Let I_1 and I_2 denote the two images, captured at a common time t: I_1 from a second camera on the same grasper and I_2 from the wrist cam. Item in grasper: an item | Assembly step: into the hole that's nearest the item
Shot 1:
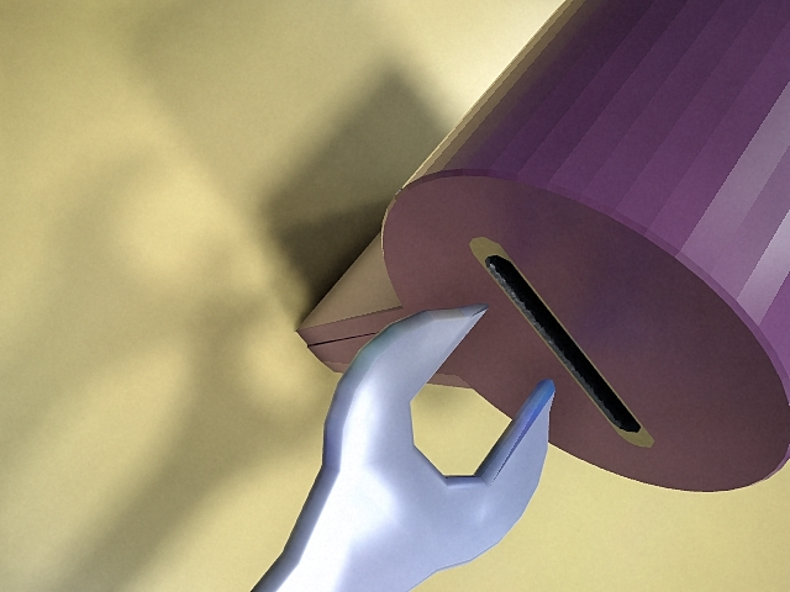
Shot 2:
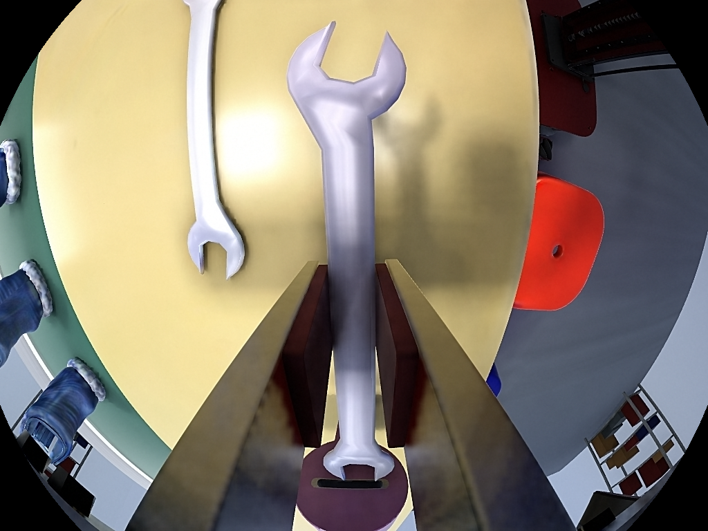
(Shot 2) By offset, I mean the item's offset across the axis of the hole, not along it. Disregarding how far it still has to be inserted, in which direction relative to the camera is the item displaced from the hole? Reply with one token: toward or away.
away
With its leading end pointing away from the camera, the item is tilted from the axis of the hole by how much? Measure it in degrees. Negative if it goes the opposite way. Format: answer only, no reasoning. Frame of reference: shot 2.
-6
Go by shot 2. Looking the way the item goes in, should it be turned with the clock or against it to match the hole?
Against it
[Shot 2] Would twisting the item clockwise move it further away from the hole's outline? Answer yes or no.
Yes
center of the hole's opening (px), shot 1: (565, 348)
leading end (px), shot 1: (519, 342)
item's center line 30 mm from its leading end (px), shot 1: (368, 529)
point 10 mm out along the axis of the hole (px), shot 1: (525, 407)
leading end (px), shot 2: (359, 478)
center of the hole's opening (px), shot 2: (349, 484)
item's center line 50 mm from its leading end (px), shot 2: (357, 422)
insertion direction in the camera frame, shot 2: [0.03, 0.91, 0.41]
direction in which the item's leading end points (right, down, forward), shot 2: [0.03, 0.95, 0.31]
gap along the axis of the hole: 3 mm
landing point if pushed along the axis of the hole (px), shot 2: (359, 480)
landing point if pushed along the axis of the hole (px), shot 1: (533, 322)
